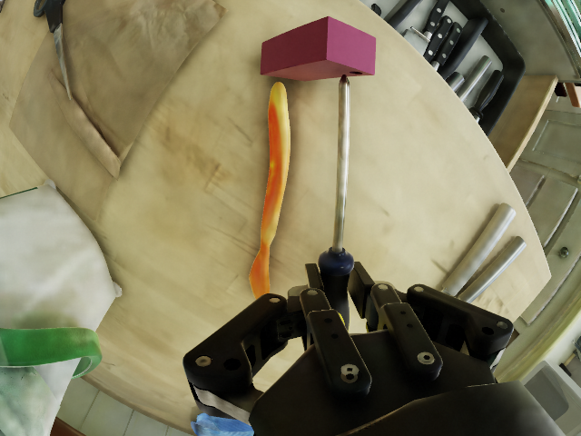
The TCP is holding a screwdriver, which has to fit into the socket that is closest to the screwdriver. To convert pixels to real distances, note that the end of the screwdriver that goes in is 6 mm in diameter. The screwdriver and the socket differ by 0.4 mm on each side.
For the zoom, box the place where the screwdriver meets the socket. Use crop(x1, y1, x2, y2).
crop(290, 50, 390, 150)
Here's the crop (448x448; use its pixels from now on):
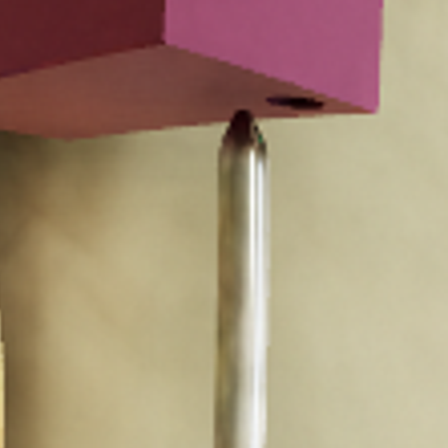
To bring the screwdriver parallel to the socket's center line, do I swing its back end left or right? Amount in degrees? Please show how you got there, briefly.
Leading end at (243, 111)
30 mm back along its center line: (241, 363)
If it were straight, that would be at (226, 362)
The difference has a component of 15.1 px right
At about 8.55 px/mm, that's 15.1 / 8.55 = 1.8 mm
Its back end leans asin(1.8 / 30) = 3° that way, so its leading end points left
Final answer: 3° left
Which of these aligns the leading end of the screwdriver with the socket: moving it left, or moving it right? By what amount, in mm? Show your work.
Leading end at (243, 111), socket at (295, 102)
Gap along the axis ≈ 1.6 mm
Pushed straight in, it lands at (243, 97)
Its miss has a component of 51.9 px left
Scale that way ≈ 8.68 px/mm
Offset = 51.9 / 8.68 = 6.0 mm
Final answer: 6.0 mm right
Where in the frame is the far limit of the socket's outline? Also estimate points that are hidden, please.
(294, 108)
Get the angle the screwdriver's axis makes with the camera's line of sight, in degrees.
78
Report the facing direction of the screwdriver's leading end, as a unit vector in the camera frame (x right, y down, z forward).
[-0.01, -0.94, -0.35]
